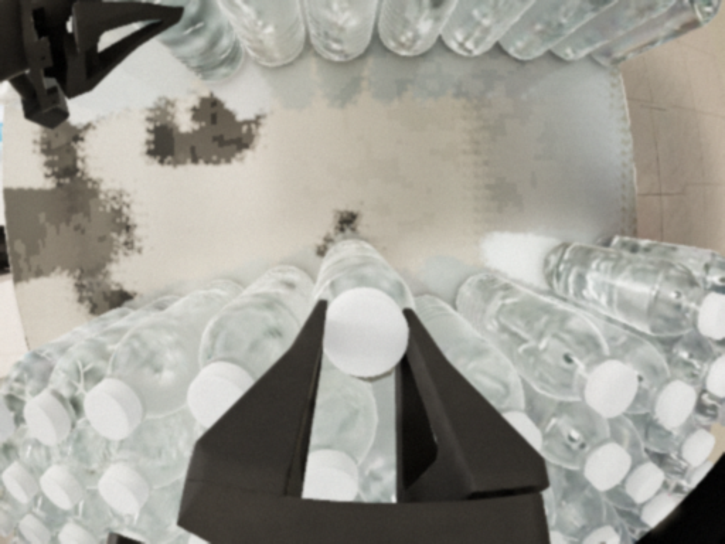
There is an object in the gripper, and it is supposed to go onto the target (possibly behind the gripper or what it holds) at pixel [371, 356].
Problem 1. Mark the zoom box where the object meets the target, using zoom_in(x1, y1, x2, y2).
zoom_in(250, 230, 460, 440)
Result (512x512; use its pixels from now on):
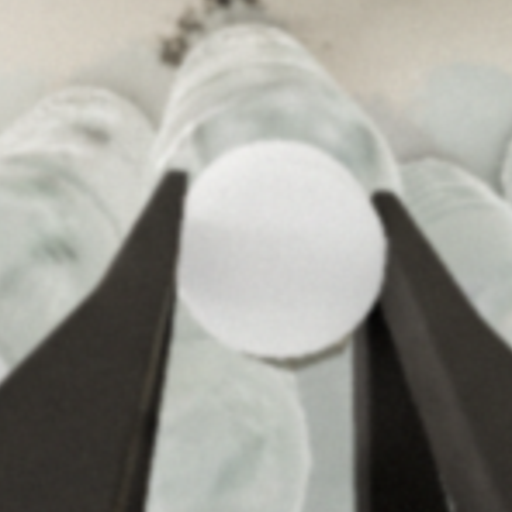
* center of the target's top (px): [294, 306]
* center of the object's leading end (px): [274, 234]
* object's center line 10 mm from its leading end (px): [280, 255]
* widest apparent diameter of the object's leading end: 194 px
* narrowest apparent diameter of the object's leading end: 183 px
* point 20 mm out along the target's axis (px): [306, 363]
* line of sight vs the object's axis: 16 degrees
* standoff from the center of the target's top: 5 mm
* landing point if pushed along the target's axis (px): [273, 225]
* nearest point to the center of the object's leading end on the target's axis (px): [296, 318]
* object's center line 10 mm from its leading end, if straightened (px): [279, 257]

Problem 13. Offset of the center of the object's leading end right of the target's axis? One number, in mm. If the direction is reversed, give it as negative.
-1

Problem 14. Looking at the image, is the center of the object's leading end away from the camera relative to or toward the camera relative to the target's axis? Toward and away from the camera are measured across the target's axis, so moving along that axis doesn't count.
toward

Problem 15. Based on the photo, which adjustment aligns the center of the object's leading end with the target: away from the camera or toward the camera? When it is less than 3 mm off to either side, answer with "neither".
away
